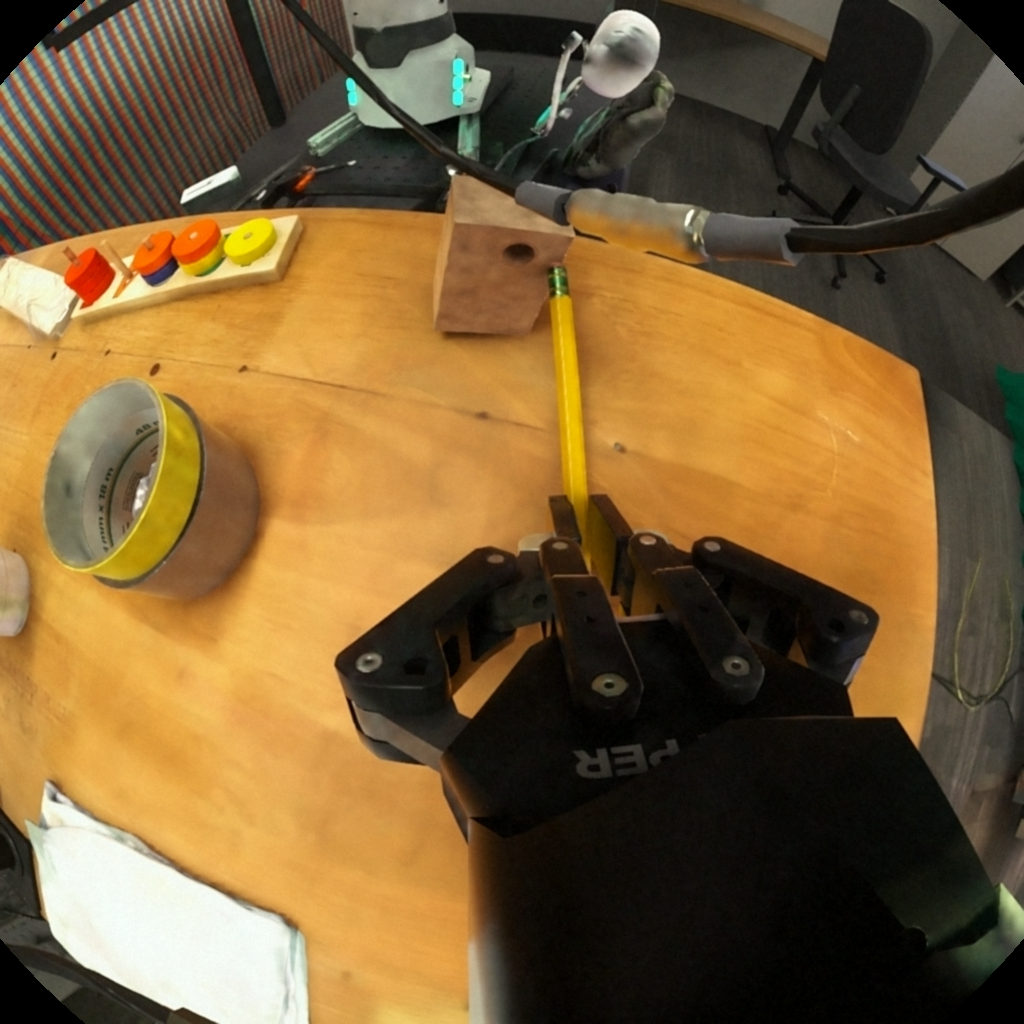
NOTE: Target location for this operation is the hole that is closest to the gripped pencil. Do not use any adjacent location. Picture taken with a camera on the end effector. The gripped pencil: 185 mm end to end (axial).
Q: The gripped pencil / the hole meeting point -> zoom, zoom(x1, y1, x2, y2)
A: zoom(470, 200, 660, 390)
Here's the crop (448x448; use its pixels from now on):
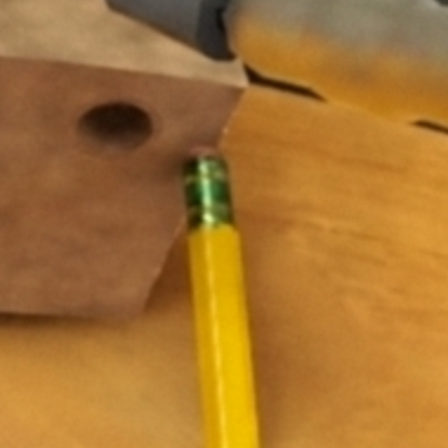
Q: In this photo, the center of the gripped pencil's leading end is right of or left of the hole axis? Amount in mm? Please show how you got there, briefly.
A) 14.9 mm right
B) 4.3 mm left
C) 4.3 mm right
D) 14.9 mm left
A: Leading end at [203, 148], hole at [114, 128]
Gap along the axis ≈ 0.7 mm
Pushed straight in, it lands at [202, 146]
Its miss has a component of 83.1 px right
Scale that way ≈ 5.58 px/mm
Offset = 83.1 / 5.58 = 14.9 mm
Answer: A
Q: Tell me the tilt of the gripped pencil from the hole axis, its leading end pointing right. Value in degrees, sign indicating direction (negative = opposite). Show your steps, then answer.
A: Leading end at [203, 148]
50 mm back along its center line: [226, 398]
If it were straight, that would be at [249, 367]
The difference has a component of 25.6 px left
At about 6.12 px/mm, that's 25.6 / 6.12 = 4.2 mm
Its rear end leans asin(4.2 / 50) = 5° that way, so its leading end points right
Answer: 5
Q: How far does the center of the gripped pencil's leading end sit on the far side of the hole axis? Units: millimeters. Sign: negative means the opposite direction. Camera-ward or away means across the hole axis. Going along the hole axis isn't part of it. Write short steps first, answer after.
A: Leading end at [203, 148], hole at [114, 128]
Gap along the axis ≈ 0.7 mm
Pushed straight in, it lands at [202, 146]
Its miss has a component of 32.1 px farther from the camera
Scale that way ≈ 3.81 px/mm
Offset = 32.1 / 3.81 = 8.4 mm
Answer: 8.4
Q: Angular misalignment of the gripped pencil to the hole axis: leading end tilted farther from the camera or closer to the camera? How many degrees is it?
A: 12° closer
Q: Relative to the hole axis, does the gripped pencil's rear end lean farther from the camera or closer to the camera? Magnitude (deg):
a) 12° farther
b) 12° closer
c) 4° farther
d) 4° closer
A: a
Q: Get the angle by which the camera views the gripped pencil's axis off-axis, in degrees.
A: 58
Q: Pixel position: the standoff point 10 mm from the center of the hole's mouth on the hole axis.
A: [120, 166]
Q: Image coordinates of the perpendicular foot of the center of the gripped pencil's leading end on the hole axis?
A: [115, 131]
